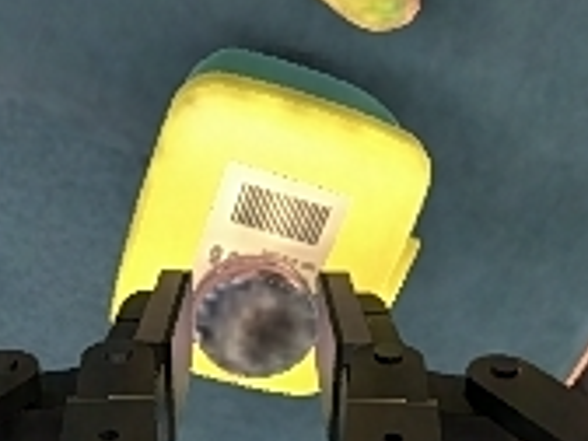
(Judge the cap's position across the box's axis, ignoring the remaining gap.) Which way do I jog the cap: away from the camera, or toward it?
away
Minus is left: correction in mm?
2 mm
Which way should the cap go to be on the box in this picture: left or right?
right
